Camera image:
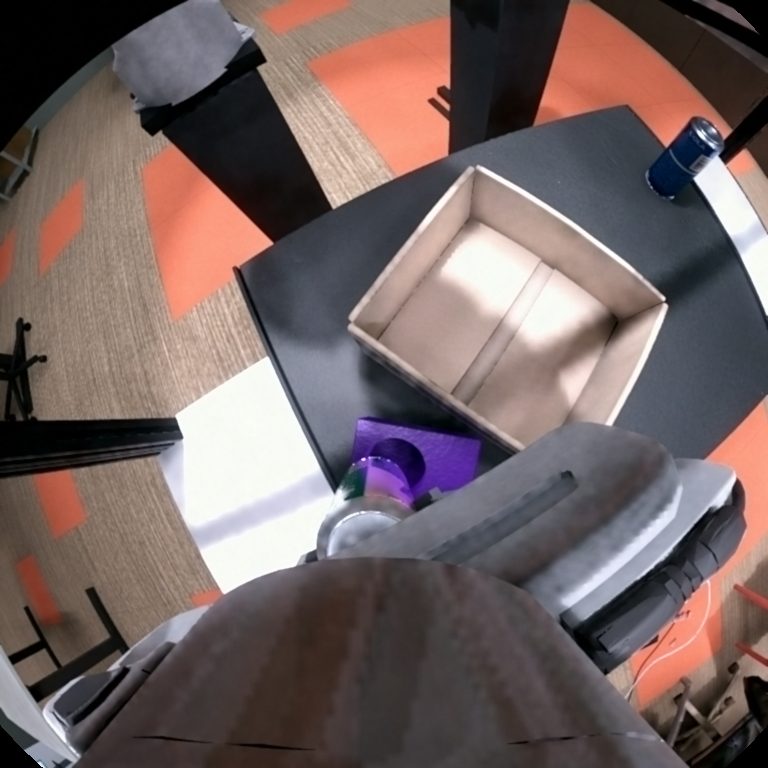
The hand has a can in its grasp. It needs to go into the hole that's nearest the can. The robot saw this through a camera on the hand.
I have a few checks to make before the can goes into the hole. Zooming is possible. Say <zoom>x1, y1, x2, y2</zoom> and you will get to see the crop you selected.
<zoom>280, 390, 460, 570</zoom>
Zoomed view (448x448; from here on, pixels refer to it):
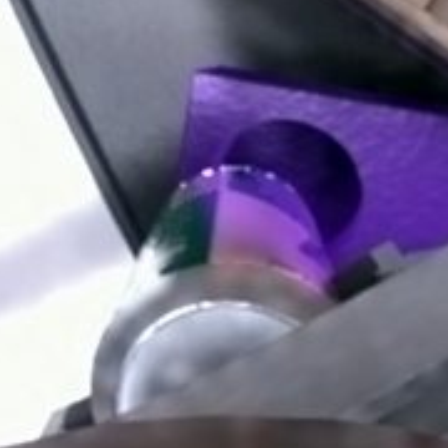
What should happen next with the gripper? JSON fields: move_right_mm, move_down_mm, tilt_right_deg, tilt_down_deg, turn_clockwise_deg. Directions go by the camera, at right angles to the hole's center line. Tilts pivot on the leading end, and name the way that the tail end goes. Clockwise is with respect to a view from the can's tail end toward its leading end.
{"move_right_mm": 12.7, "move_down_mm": -10.9, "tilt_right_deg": -8, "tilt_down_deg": 0, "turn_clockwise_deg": 0}
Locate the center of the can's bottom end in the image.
[235, 244]
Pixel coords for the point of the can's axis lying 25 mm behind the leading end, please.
[234, 262]
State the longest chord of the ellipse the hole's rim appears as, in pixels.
158 px
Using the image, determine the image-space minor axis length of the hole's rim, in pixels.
153 px
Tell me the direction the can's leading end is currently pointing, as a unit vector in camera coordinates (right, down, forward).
[-0.02, 0.07, 1.00]
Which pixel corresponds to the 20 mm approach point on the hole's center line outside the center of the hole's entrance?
[276, 208]
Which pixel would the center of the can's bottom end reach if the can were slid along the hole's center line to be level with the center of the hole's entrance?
[246, 226]
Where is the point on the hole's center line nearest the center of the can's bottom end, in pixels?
[274, 212]
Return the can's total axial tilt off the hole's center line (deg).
8°
